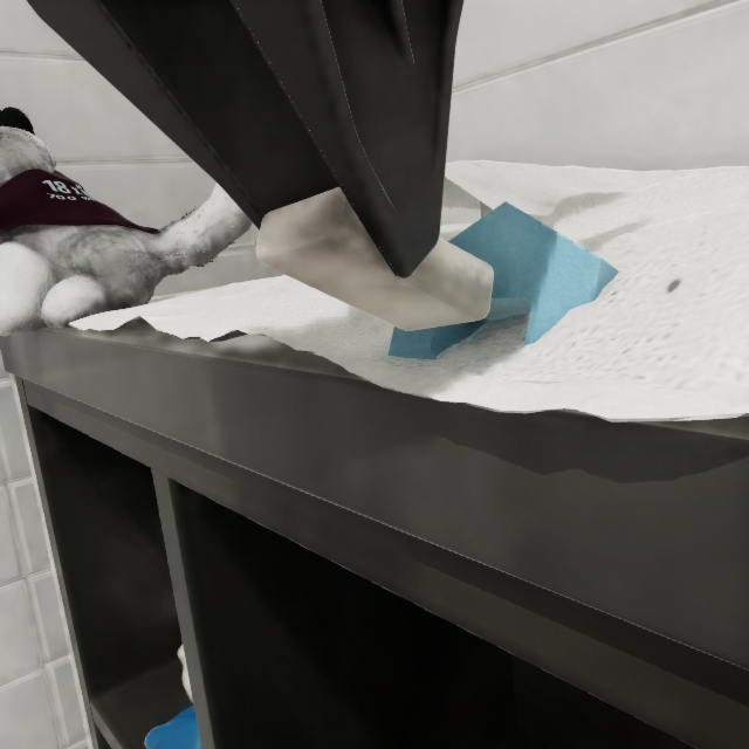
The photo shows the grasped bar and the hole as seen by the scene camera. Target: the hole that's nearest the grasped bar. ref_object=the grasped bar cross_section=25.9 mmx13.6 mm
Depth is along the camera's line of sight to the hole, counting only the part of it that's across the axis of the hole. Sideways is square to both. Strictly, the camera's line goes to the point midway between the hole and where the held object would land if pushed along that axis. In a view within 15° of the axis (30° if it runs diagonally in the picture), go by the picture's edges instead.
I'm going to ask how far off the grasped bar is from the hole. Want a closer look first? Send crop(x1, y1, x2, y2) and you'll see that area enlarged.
crop(180, 70, 570, 460)
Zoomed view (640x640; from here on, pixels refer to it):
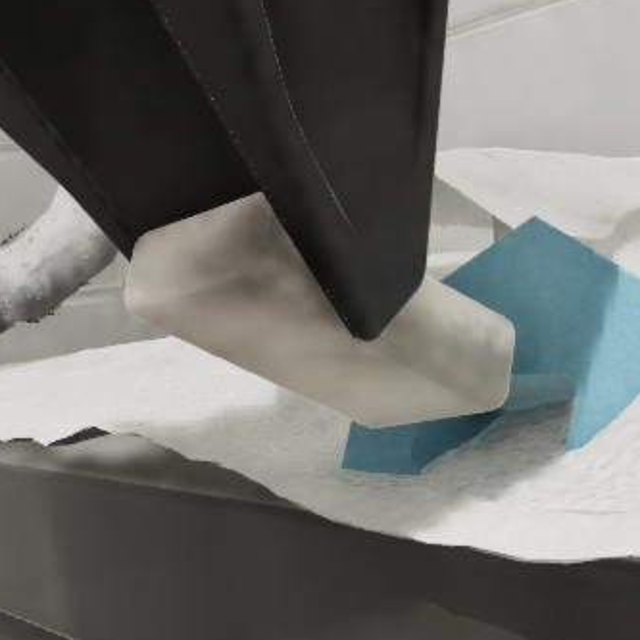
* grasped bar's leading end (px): (446, 379)
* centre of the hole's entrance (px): (489, 425)
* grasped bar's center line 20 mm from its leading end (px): (352, 331)
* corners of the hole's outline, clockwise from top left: (427, 376), (579, 373), (559, 480), (407, 472)
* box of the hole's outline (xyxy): [407, 373, 579, 480]
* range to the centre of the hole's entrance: 17.5 cm
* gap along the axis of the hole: 11.6 mm
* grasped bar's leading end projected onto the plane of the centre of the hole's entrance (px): (493, 403)
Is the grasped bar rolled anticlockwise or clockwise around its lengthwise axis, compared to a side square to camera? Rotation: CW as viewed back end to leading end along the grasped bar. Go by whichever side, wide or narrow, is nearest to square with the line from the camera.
anticlockwise
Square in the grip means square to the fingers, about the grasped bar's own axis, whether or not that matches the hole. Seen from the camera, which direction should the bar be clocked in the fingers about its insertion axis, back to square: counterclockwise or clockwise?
clockwise
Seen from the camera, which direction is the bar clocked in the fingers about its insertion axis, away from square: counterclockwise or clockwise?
counterclockwise
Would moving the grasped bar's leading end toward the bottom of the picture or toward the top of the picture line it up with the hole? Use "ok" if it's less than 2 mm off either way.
down
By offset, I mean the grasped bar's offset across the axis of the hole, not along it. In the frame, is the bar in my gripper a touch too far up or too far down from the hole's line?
up
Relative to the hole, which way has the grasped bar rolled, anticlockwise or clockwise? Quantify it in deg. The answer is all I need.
7° anticlockwise
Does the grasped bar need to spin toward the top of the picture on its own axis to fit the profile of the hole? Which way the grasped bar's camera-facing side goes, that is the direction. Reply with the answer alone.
no
